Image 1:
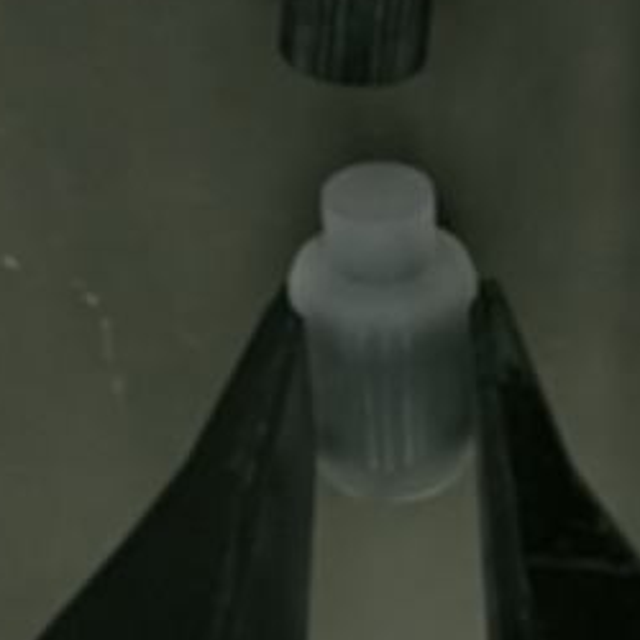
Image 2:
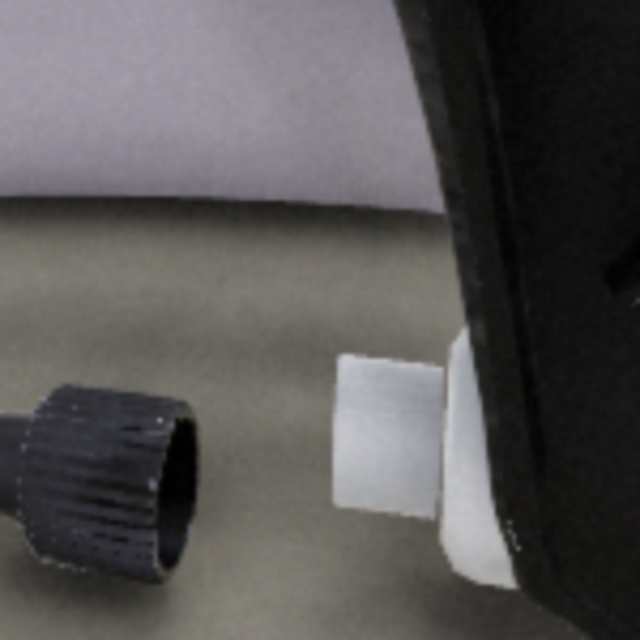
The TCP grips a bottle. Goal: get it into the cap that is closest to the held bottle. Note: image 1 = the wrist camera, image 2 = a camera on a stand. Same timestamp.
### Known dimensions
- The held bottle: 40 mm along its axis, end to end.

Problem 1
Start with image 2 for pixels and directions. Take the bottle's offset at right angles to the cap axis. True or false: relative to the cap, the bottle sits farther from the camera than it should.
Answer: False
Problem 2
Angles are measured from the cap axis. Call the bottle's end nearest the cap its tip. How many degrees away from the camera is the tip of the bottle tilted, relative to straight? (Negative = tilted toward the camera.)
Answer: -6°
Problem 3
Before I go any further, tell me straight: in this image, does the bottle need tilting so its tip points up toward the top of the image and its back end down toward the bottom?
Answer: Yes
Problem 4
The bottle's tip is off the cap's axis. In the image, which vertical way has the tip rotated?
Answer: Down
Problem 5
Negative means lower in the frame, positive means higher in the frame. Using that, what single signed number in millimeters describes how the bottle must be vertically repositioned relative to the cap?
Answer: -7.6 mm
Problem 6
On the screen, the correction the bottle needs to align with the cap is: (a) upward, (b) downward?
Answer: (b) downward
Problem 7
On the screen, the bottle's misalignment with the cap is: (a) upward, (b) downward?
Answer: (a) upward
